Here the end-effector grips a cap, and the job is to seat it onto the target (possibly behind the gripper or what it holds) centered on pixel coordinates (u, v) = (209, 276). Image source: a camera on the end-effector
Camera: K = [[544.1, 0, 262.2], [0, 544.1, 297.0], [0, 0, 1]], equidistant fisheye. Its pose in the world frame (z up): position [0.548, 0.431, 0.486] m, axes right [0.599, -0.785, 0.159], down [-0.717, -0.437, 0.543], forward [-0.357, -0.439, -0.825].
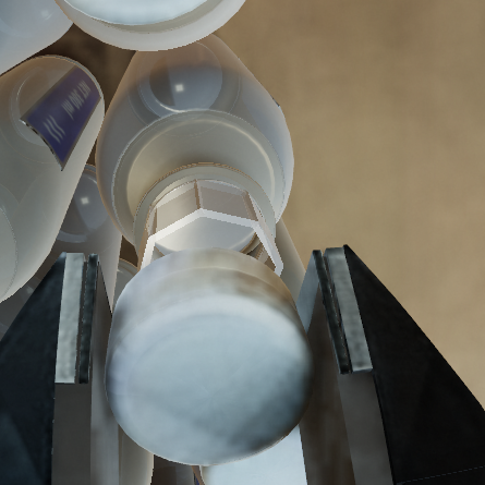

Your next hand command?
Tilt the cap's back end 5.3° further from the camera, pivoting on its leading end. Shift the cap 2 mm to the right and 6 mm nearer to the camera. Then push it straight on.
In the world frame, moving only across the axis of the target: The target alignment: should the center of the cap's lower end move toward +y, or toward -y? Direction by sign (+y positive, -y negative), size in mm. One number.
+2
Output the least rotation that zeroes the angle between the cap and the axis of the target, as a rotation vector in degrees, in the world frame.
[4, -4, 0]
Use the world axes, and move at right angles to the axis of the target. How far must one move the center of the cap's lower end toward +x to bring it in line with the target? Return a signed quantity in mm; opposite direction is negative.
+6
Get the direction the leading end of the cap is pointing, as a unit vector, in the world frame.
[-0.06, -0.07, -1.00]
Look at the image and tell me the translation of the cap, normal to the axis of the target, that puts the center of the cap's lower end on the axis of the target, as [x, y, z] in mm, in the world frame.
[5.7, 2.1, 0.0]
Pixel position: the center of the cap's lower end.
(205, 331)
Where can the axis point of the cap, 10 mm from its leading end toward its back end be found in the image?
(208, 364)
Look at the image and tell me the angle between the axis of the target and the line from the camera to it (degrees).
31.1
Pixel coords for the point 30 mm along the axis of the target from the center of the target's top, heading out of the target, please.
(227, 389)
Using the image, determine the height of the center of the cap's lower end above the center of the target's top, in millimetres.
9
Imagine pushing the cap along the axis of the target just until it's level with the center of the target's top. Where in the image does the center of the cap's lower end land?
(201, 304)
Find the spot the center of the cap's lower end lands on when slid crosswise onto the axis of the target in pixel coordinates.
(213, 302)
